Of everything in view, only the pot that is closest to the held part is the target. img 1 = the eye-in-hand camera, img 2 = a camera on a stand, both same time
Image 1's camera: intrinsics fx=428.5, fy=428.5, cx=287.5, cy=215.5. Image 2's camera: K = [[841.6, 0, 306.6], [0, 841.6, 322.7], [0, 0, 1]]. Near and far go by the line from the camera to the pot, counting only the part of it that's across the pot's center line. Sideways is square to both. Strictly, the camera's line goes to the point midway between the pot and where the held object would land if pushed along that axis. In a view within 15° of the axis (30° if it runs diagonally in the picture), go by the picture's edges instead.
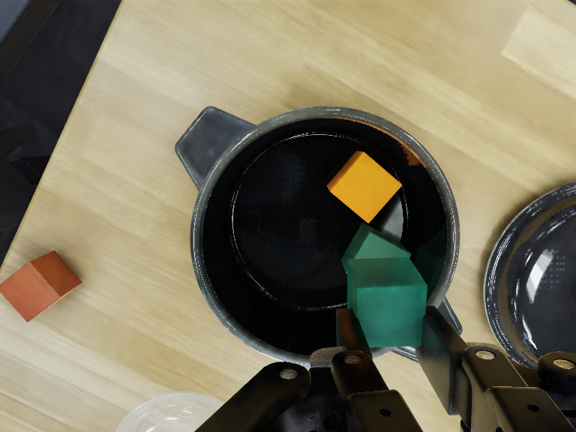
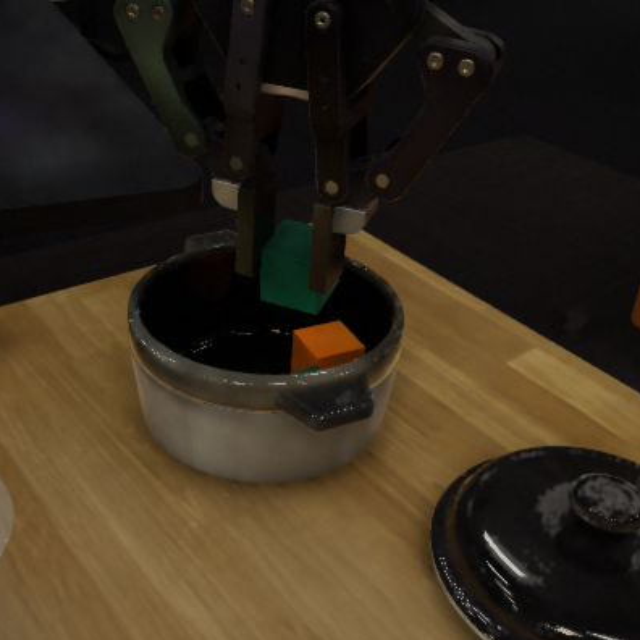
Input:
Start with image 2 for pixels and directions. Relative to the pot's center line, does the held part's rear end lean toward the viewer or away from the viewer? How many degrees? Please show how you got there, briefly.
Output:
If it were straight, the held part would be seen about 60° from end-on
It's seen about 53° from end-on
Its rear end leans 60 - 53 = 7° toward the viewer, so its leading end points away from the viewer
Answer: 7 deg toward
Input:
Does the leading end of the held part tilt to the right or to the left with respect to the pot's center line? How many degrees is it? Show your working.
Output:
Leading end at (300,291)
20 mm back along its center line: (300,251)
If it were straight, that would be at (303,248)
The difference has a component of 2.3 px to the left
At about 2.46 px/mm, that's 2.3 / 2.46 = 0.9 mm
Its rear end leans asin(0.9 / 20) = 3° that way, so its leading end points to the right
Answer: 3 deg right
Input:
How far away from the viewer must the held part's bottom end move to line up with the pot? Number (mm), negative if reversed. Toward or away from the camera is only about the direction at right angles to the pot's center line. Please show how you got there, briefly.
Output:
Image 2: leading end at (300,291), pot at (267,300)
Image 1: leading end at (377,285), pot at (325,245)
Let g be the gap along the axis, d the offset away from image 2's camera, and s the offset to the right in image 2
s ≈ 13.9 mm
In image 2 it looks 4.5 mm out along the axis: 0.86 g + 0.51 d - 0.01 s = 4.5
In image 1 it looks 21.9 mm out along the axis: 0.25 g - 0.96 d - 0.13 s = 21.9
Solving: g = 17.4 mm, d = -20.2 mm
Answer: 20.2
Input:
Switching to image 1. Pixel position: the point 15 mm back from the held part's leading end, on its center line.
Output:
(384,303)
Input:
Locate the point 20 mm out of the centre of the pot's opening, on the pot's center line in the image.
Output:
(328,257)
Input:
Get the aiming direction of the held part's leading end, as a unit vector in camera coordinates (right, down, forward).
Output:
[0.01, -0.31, 0.95]
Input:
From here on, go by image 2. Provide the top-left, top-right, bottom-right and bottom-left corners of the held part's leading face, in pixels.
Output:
(284,267), (339,281), (317,316), (260,300)
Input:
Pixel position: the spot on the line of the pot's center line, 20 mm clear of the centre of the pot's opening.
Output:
(269,261)
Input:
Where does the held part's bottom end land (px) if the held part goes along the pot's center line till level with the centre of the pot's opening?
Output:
(298,325)
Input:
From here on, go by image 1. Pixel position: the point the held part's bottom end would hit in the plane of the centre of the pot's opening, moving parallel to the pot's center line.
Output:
(370,272)
